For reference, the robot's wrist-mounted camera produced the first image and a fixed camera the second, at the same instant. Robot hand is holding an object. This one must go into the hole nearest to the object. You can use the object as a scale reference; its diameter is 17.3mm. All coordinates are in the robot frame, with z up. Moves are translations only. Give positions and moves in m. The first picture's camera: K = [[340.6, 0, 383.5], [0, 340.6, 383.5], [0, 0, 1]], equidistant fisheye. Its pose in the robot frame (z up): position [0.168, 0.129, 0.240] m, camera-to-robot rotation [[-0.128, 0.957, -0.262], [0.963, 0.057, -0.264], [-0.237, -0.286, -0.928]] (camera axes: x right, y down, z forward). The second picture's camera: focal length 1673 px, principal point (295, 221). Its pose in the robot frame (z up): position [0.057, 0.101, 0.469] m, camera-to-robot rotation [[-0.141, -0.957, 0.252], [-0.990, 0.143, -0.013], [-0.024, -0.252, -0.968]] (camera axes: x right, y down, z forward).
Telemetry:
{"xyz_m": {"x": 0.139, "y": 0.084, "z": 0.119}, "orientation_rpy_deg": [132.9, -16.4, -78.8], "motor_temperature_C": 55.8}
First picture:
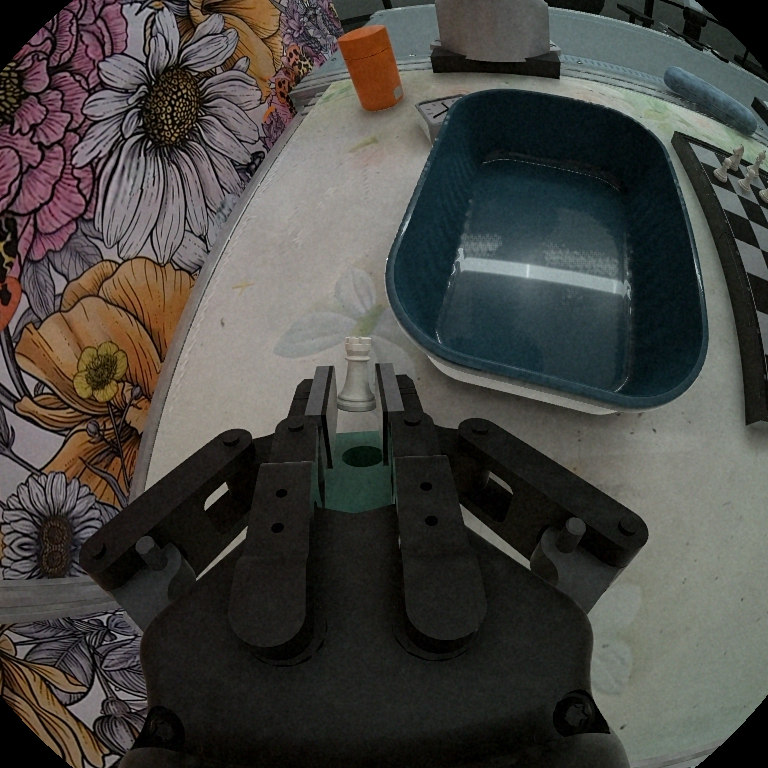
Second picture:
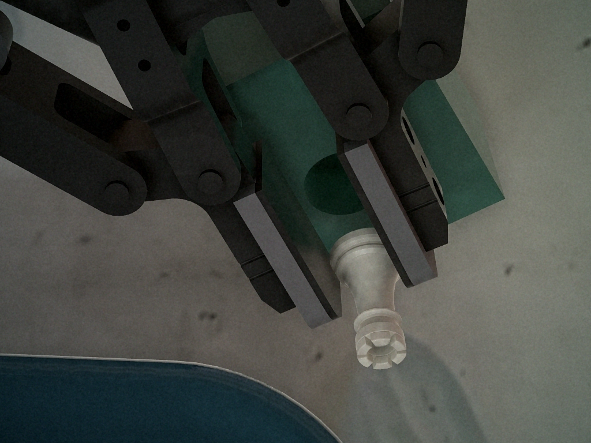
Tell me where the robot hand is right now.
{"x": 0.139, "y": 0.084, "z": 0.119}

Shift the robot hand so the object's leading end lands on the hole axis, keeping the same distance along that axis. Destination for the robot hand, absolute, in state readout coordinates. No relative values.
{"x": 0.140, "y": 0.086, "z": 0.120}

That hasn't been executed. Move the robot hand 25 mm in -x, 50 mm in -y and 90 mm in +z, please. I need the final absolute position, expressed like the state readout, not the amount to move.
{"x": 0.114, "y": 0.034, "z": 0.209}
